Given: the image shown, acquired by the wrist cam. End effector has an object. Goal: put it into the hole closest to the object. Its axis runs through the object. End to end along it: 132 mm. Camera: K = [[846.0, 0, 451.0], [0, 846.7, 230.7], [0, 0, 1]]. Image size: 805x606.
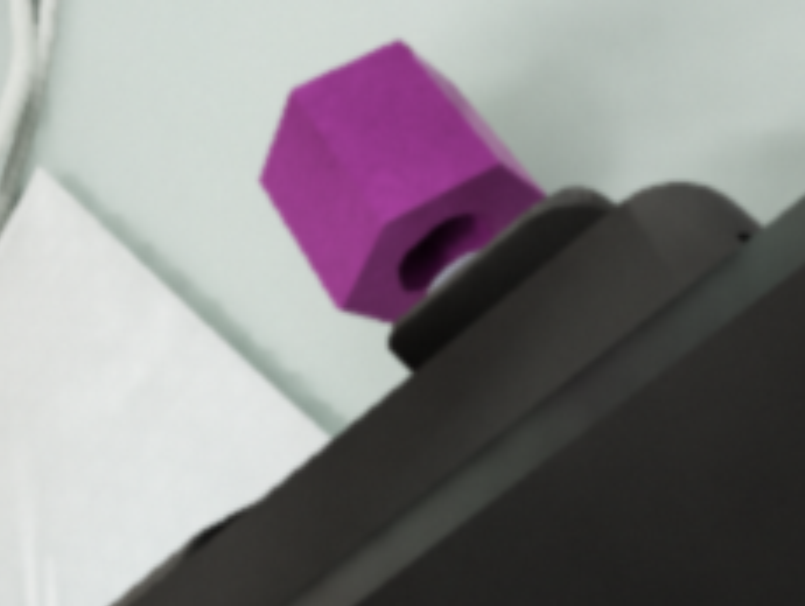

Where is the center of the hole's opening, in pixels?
(447, 252)

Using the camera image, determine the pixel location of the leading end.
(457, 269)

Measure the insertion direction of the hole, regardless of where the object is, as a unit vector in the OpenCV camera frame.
[-0.52, -0.71, 0.47]

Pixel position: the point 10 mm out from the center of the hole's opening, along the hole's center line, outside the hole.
(477, 294)

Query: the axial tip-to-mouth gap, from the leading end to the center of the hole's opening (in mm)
3.7 mm

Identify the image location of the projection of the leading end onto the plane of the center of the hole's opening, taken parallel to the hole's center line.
(446, 253)

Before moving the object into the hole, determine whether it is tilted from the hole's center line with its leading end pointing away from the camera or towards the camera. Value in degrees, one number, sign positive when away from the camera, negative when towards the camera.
-7

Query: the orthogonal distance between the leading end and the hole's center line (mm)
0.4 mm
